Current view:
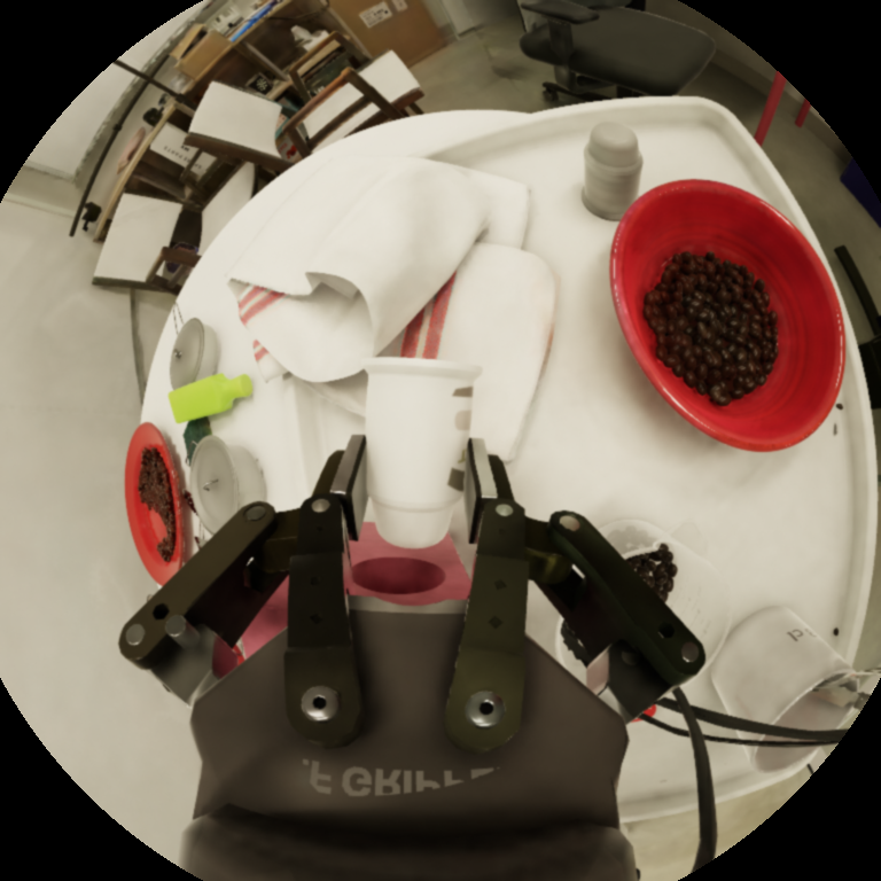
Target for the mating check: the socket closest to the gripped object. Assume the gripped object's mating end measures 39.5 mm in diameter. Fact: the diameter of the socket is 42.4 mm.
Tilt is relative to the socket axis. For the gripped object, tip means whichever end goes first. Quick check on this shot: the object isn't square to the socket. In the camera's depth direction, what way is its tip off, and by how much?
Away from the camera, 8°
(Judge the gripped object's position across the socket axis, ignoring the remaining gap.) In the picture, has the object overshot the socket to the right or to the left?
It has overshot to the right.
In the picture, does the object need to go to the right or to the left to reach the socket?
It needs to go to the left.
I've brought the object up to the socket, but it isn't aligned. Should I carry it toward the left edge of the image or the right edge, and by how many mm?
The left edge, 6 mm
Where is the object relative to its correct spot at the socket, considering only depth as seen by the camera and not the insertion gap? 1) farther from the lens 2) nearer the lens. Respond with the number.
2
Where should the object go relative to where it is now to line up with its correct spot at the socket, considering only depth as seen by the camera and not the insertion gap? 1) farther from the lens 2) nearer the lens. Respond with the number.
1
